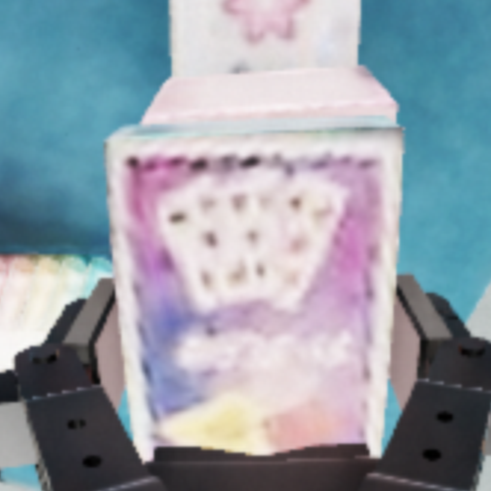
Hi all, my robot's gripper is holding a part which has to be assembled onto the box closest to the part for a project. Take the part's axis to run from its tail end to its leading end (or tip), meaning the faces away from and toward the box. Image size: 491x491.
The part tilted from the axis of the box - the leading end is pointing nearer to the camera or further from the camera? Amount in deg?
7.6 deg further

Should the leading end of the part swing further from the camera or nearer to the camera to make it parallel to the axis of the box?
Nearer

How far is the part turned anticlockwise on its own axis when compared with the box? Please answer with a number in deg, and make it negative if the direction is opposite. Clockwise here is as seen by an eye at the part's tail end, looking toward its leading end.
+0.2

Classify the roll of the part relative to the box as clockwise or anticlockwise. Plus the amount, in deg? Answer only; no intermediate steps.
0.2 deg anticlockwise

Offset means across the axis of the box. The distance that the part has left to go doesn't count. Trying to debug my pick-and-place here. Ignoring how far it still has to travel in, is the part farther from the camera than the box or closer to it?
Closer

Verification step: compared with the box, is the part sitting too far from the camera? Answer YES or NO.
NO

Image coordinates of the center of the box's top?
(262, 280)

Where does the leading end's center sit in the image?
(255, 305)

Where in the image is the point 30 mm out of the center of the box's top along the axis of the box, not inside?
(264, 344)

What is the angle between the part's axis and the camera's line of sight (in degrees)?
24.7

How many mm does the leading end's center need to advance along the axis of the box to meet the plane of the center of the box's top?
17.6 mm

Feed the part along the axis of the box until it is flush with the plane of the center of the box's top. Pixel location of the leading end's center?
(254, 271)

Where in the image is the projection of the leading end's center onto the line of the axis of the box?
(263, 315)

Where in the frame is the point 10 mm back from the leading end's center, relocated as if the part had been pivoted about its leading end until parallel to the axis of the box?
(255, 328)

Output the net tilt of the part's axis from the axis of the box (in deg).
7.6
